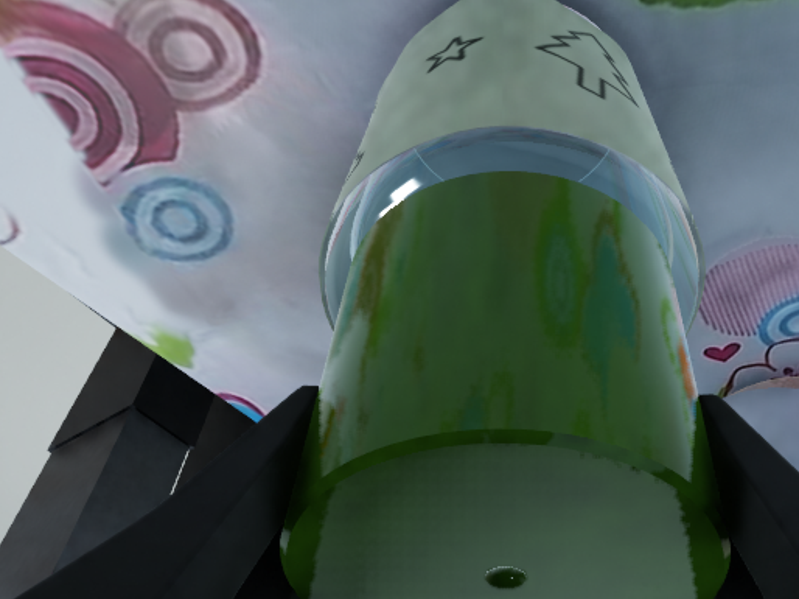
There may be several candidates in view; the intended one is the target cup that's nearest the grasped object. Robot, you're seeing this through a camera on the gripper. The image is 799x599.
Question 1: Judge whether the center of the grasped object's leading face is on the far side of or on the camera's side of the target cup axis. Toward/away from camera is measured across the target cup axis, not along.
Camera's side
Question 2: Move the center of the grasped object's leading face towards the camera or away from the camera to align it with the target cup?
Away
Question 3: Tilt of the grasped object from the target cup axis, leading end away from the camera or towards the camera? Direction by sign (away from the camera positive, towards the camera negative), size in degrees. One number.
-0.6
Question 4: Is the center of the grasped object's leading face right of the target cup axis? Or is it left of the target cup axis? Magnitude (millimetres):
0.3 mm left
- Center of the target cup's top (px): [512, 307]
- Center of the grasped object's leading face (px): [510, 307]
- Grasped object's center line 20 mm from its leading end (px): [508, 405]
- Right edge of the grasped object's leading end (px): [673, 309]
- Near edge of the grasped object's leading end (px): [510, 170]
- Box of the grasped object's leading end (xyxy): [348, 171, 673, 414]
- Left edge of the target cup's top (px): [328, 308]
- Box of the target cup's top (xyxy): [327, 152, 695, 426]
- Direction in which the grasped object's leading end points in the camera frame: [0.00, -0.62, 0.79]
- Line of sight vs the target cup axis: 42.3°
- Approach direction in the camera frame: [-0.01, -0.61, 0.79]
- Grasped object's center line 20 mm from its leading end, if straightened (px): [510, 404]
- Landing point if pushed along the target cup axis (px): [510, 277]
